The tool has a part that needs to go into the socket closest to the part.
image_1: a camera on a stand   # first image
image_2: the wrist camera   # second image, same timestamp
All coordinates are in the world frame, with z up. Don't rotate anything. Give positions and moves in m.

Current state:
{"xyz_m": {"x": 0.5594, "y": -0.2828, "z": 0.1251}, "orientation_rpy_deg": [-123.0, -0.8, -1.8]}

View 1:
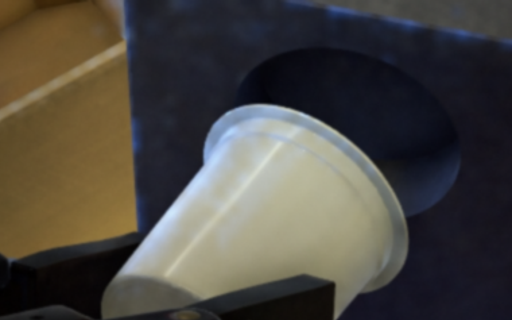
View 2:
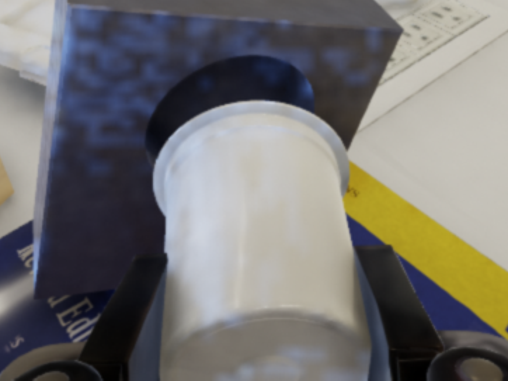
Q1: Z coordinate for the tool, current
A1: 0.1251
